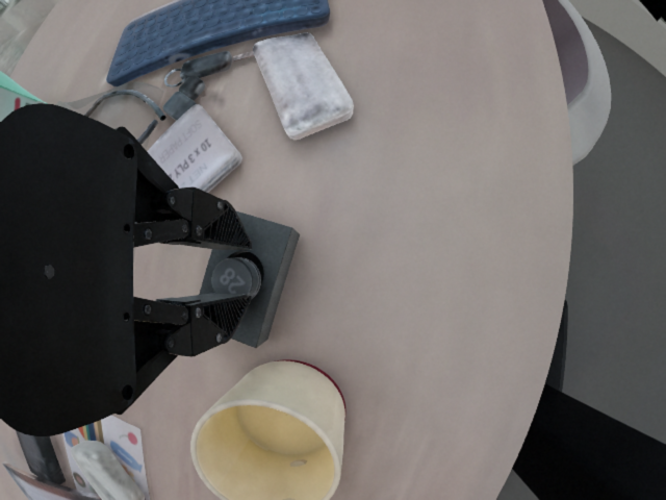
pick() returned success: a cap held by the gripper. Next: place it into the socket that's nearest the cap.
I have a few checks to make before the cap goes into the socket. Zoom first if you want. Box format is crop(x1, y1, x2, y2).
crop(190, 210, 310, 330)
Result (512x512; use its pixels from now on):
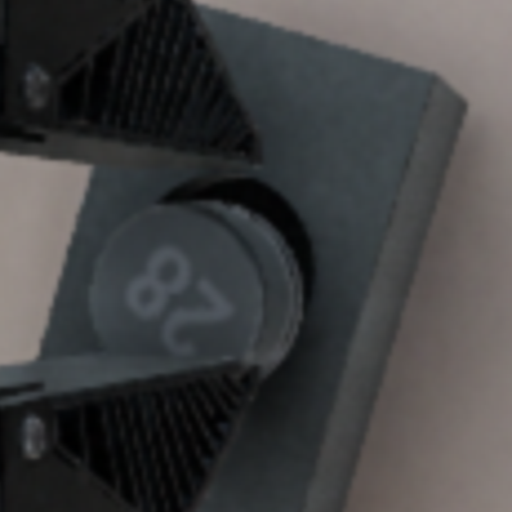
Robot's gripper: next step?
Shift the cap 4 mm toward the top of the picture. Then guide it straight in.
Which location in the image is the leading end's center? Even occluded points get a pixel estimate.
[214, 297]
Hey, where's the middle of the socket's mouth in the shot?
[221, 270]
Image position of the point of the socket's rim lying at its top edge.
[223, 172]
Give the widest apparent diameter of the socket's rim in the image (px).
196 px
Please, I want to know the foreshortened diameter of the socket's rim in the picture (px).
181 px
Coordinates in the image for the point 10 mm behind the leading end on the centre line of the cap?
[191, 299]
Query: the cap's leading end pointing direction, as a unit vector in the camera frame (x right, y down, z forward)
[0.06, 0.06, 1.00]
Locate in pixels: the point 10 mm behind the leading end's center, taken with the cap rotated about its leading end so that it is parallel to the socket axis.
[192, 297]
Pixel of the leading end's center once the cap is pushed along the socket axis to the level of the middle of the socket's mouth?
[222, 297]
